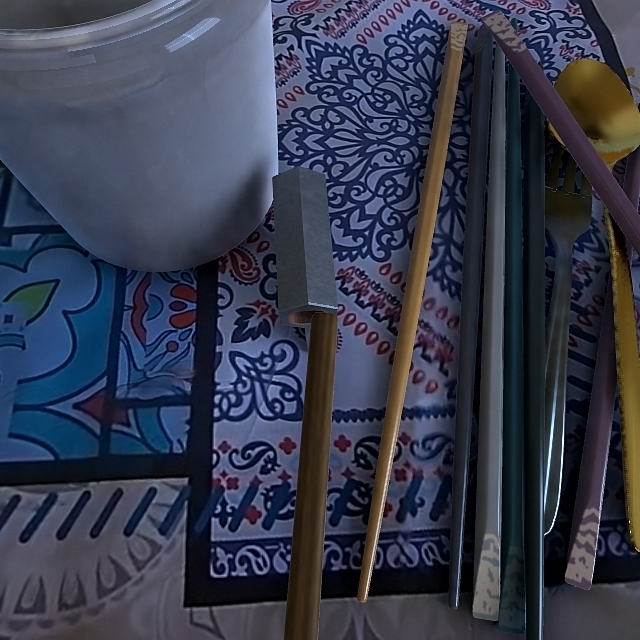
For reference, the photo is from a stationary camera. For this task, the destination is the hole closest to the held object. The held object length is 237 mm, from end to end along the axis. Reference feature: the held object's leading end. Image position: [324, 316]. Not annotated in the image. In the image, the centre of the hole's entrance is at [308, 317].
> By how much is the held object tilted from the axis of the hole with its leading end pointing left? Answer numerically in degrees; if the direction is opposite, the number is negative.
-8
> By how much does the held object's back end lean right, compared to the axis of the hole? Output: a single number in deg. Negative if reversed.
-8
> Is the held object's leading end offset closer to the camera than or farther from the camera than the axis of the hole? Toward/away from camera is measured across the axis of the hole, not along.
closer
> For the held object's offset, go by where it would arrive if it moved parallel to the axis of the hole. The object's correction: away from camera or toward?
Away from the camera.
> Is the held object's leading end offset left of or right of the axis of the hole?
right
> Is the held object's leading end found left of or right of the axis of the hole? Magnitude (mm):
right, 4.5 mm
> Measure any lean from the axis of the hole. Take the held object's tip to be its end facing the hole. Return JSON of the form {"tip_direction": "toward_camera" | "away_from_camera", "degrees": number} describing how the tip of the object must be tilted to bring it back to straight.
{"tip_direction": "toward_camera", "degrees": 5}
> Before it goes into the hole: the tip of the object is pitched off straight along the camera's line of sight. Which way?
Away from the lens
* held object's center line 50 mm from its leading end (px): [309, 517]
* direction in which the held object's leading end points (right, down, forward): [0.07, -0.90, 0.43]
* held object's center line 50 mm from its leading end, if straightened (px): [341, 518]
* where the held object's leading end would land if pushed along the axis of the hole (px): [323, 305]
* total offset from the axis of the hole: 9.2 mm
